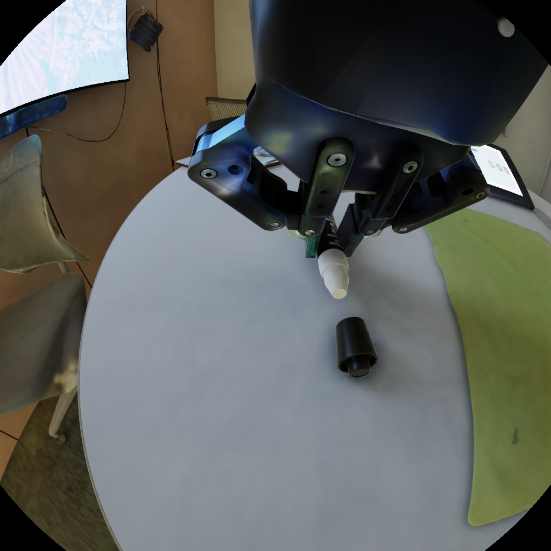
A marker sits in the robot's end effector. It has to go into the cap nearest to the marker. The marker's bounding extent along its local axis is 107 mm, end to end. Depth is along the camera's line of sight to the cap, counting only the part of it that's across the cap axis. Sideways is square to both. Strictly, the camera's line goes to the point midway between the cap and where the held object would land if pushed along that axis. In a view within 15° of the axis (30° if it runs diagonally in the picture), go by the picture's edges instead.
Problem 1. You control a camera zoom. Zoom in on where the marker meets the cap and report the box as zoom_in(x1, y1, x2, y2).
zoom_in(260, 230, 400, 370)
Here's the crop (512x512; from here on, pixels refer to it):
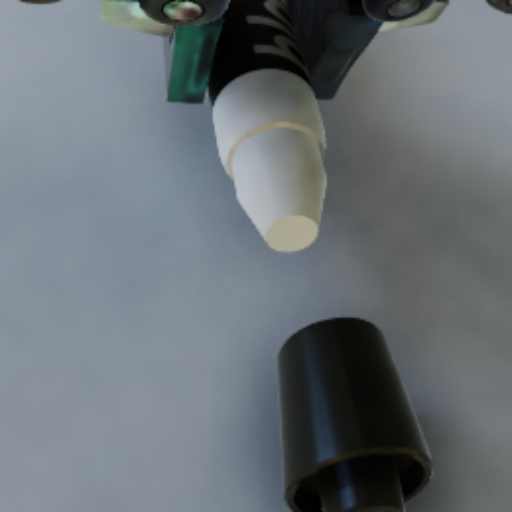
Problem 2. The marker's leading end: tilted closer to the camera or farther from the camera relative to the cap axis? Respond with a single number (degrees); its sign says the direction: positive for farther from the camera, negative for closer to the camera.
+2.0
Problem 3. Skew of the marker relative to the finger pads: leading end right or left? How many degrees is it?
0.0°
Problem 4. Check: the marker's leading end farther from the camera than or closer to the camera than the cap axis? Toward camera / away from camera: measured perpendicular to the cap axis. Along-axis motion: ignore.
Closer
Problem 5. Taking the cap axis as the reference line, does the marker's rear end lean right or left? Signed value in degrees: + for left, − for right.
-1.3
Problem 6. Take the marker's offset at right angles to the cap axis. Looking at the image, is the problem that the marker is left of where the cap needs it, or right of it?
It's left of it.
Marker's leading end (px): (291,234)
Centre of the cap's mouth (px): (331,351)
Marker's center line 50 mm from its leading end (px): (247,38)
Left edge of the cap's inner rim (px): (281,363)
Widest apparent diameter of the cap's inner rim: 101 px
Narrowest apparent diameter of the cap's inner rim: 57 px
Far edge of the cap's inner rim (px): (336,378)
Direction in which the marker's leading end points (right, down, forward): [-0.03, 0.69, -0.73]
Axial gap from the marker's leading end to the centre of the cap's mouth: 15.9 mm
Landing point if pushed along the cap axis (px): (310,317)
